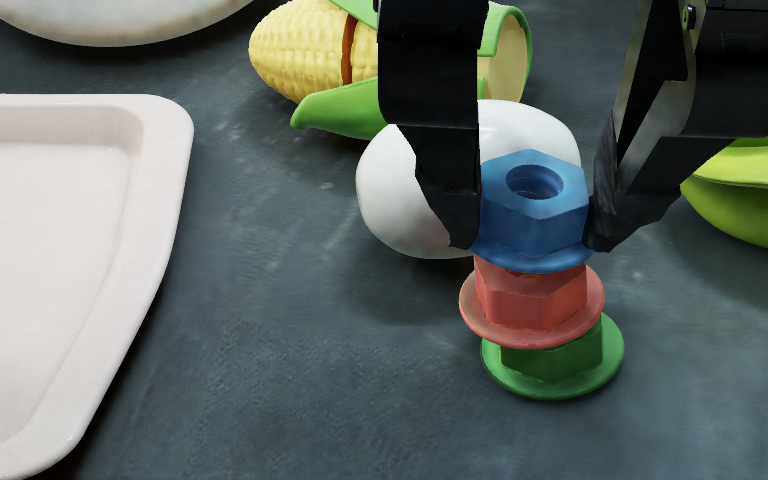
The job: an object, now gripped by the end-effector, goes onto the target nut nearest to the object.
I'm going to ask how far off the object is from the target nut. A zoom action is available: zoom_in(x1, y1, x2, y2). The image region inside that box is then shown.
zoom_in(400, 160, 620, 380)
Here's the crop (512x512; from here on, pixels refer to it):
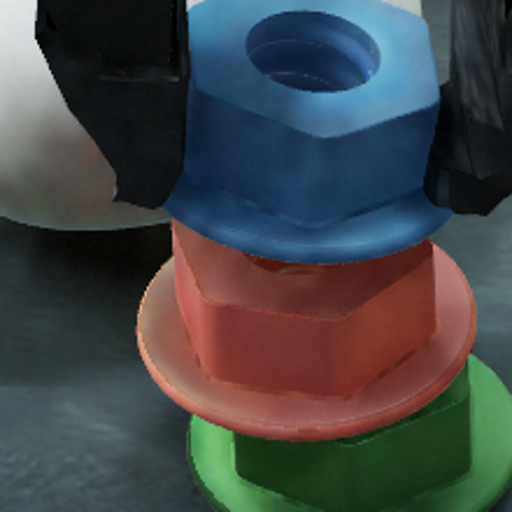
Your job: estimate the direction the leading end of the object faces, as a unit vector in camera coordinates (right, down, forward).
[-0.08, 0.78, 0.62]
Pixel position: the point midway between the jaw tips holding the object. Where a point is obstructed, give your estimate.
[299, 167]
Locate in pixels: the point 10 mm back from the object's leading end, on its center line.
[309, 77]
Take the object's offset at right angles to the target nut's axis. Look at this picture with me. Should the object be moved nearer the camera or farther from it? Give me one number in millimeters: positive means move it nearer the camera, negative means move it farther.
+1.6 mm
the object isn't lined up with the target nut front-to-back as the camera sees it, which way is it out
back, away from the camera
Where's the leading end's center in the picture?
[296, 157]
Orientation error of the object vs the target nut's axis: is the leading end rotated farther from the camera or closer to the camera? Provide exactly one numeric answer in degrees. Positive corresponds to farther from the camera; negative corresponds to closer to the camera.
-1
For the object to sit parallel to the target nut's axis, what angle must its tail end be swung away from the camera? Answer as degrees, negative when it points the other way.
-1
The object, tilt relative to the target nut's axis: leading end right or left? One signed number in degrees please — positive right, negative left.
-10
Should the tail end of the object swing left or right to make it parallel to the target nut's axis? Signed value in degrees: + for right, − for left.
-10
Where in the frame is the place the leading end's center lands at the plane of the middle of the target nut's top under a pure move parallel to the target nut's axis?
[299, 221]
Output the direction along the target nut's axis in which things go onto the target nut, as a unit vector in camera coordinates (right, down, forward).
[0.09, 0.77, 0.63]
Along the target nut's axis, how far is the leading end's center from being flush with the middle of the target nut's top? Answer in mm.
8.2 mm
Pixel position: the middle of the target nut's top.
[302, 231]
